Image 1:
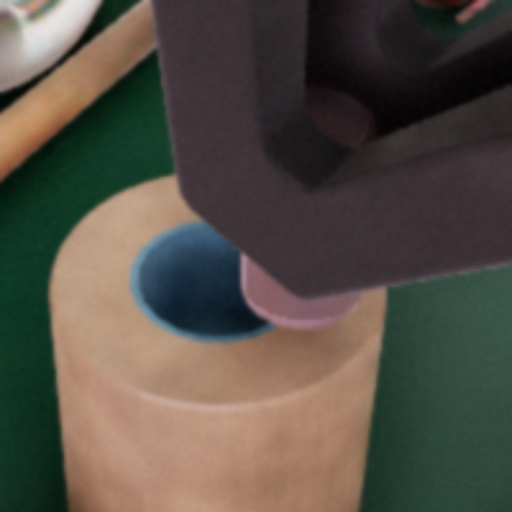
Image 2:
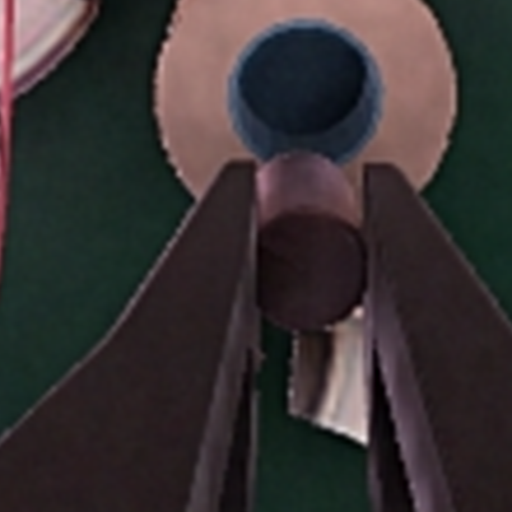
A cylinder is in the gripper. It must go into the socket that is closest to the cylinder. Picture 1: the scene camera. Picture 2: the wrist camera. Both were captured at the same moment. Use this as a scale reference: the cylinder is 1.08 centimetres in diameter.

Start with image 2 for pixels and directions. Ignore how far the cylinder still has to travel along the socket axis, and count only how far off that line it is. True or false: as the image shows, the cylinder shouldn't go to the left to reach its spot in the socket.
True
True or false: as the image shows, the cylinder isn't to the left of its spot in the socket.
False
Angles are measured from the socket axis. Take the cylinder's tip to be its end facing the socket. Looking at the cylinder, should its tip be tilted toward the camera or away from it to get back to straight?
toward
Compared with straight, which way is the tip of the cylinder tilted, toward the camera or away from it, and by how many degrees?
Away from the camera, 1.5°
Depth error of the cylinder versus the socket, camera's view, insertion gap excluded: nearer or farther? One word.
farther
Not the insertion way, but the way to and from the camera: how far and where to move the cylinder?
9.4 mm closer to the camera
